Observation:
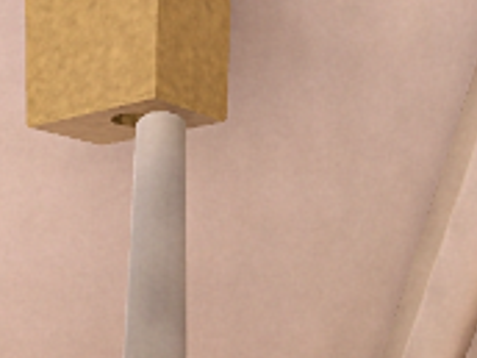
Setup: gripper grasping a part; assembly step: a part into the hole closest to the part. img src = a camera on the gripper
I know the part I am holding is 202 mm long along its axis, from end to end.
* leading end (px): x=161, y=126
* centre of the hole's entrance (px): x=138, y=120
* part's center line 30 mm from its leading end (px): x=156, y=307
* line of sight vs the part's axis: 59°
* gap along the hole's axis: 3.0 mm
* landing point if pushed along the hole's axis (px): x=161, y=106
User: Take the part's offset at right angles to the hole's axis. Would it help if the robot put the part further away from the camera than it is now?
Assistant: Yes
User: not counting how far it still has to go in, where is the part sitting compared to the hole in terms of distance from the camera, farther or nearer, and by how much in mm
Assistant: nearer, 8.6 mm
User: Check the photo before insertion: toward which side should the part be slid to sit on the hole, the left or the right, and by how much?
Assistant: The left, 3.7 mm
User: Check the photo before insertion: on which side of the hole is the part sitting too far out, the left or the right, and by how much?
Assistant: The right, 3.7 mm
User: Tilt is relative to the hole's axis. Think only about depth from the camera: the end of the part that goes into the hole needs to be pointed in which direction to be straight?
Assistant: Toward the camera
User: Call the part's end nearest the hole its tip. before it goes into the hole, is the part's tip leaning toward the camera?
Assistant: no
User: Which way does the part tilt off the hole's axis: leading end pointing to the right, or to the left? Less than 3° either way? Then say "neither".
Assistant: neither
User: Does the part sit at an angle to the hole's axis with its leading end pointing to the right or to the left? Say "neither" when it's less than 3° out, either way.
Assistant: neither
